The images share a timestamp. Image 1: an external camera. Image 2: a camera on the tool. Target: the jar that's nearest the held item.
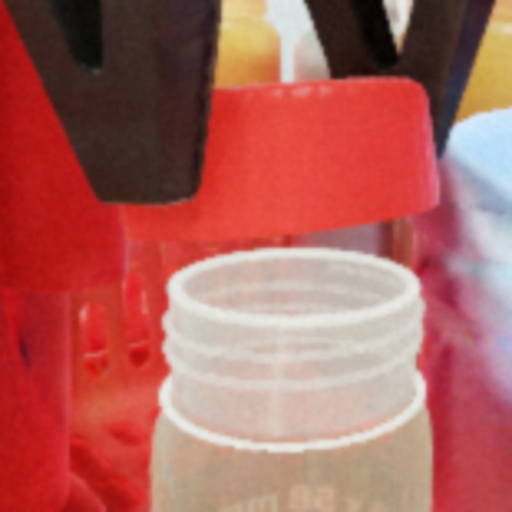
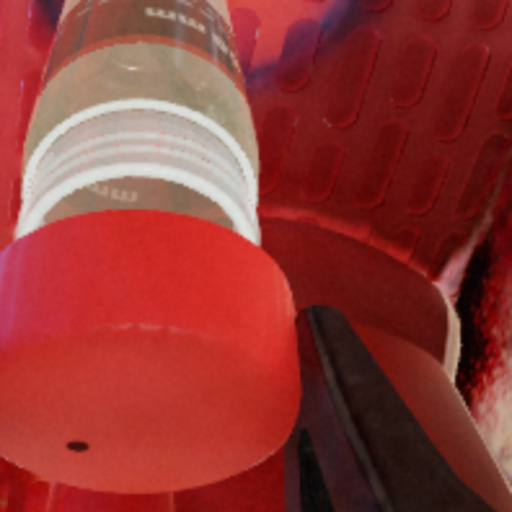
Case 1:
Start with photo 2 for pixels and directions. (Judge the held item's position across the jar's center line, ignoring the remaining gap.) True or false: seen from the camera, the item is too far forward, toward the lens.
False
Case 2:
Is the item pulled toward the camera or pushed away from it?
pushed
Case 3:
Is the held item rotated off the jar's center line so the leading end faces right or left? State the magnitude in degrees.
Left, 1°
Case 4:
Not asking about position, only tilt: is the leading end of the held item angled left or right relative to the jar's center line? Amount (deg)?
Left, 1°
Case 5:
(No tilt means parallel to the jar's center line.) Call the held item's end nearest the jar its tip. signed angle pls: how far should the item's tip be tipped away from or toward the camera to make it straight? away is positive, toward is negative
+9°
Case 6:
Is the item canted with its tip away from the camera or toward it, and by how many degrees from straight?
Tip toward the camera, 9°
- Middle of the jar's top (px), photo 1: [296, 277]
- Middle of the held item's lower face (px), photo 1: [286, 215]
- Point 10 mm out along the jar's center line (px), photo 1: [297, 206]
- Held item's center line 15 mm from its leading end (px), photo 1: [274, 107]
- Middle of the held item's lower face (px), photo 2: [134, 320]
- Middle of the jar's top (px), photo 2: [136, 268]
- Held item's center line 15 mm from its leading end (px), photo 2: [132, 414]
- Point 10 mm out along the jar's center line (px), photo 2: [135, 316]
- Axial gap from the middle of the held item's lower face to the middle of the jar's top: 8.4 mm
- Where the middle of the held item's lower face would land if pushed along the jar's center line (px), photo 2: [136, 280]
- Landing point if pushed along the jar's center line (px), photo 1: [285, 273]
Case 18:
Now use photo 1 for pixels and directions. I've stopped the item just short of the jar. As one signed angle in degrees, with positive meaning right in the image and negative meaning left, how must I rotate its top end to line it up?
6°
